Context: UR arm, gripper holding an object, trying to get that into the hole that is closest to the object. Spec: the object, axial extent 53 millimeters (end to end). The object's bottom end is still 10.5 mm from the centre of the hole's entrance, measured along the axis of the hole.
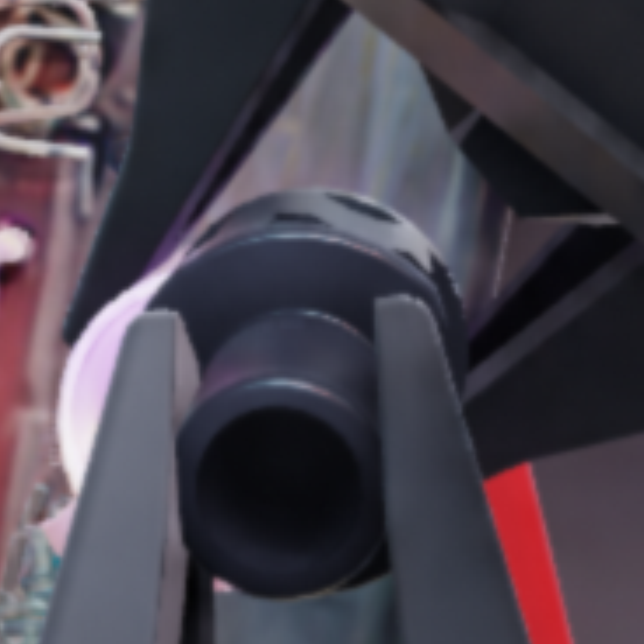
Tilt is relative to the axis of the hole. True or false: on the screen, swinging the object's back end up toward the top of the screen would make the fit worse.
False
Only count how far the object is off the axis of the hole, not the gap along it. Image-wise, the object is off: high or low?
High
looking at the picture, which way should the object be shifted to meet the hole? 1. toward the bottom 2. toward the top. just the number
1
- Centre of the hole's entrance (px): (216, 427)
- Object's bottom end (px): (312, 338)
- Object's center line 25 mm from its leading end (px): (299, 397)
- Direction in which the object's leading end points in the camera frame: [0.11, -0.02, 0.99]
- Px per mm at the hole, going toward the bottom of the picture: 10.5
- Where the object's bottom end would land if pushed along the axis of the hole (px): (317, 324)
